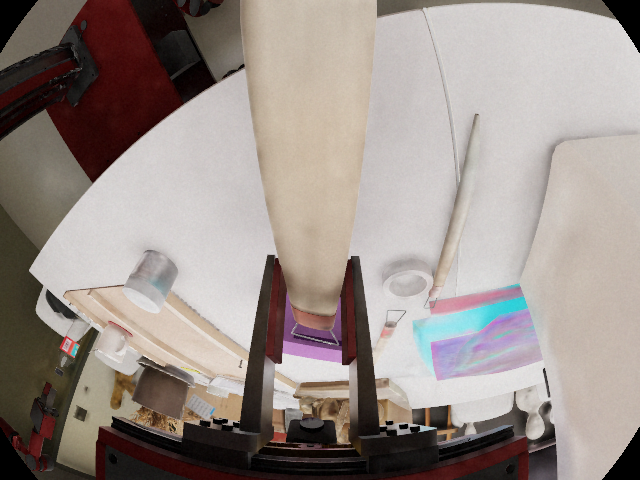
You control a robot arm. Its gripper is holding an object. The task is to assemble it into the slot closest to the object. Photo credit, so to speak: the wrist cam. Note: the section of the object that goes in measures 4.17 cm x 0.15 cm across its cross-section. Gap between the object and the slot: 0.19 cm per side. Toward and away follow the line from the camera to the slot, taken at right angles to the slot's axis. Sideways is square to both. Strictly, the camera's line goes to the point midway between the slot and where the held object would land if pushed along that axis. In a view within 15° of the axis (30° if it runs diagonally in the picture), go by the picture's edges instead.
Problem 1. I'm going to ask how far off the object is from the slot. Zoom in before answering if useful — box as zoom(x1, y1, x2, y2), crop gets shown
zoom(240, 210, 410, 380)
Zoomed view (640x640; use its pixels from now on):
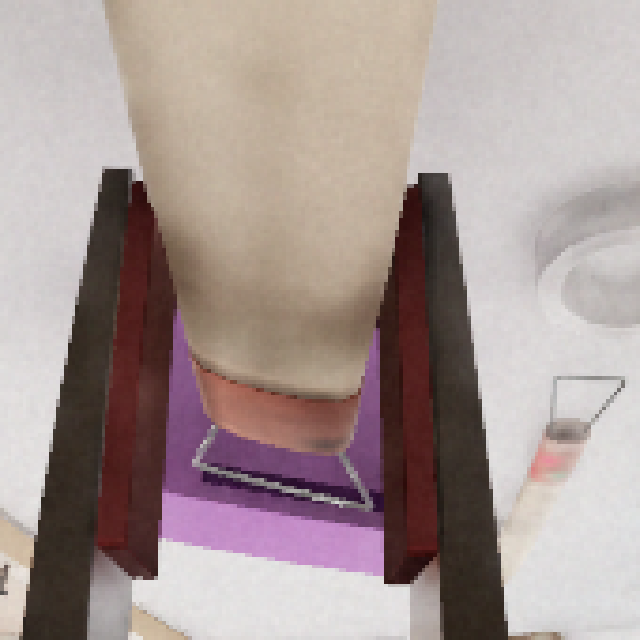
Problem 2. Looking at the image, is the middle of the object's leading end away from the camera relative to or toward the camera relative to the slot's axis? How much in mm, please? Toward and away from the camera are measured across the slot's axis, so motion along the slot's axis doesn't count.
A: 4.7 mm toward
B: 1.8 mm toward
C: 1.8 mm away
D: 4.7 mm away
A
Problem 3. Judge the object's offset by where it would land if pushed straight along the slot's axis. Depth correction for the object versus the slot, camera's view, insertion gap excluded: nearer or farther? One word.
farther
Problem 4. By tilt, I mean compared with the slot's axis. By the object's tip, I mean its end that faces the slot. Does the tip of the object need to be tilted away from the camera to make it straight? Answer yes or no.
no
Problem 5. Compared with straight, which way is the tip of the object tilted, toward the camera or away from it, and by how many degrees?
Away from the camera, 10°
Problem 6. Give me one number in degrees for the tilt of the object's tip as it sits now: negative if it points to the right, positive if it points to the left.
-5°
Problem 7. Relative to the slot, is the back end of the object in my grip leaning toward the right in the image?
No
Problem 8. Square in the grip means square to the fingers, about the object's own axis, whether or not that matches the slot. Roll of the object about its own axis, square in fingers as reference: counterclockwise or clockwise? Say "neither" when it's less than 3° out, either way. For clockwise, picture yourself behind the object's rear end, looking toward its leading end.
Clockwise
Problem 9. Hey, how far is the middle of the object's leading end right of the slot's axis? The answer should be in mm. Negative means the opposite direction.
-3.3
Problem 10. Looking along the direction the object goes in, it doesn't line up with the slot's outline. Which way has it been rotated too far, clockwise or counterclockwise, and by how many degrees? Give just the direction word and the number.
clockwise 7
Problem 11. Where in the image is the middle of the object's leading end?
(282, 488)
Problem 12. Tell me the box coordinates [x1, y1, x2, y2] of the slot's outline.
[199, 461, 393, 514]
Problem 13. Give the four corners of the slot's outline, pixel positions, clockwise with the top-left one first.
(203, 461), (393, 494), (391, 514), (199, 481)
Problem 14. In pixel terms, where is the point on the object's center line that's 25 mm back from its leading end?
(281, 460)
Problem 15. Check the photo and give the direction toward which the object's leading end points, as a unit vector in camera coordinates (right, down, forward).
[-0.01, 0.58, 0.81]
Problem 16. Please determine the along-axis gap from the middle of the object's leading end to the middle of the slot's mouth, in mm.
8.2
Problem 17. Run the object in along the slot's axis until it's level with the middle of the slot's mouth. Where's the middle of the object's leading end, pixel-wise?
(277, 500)
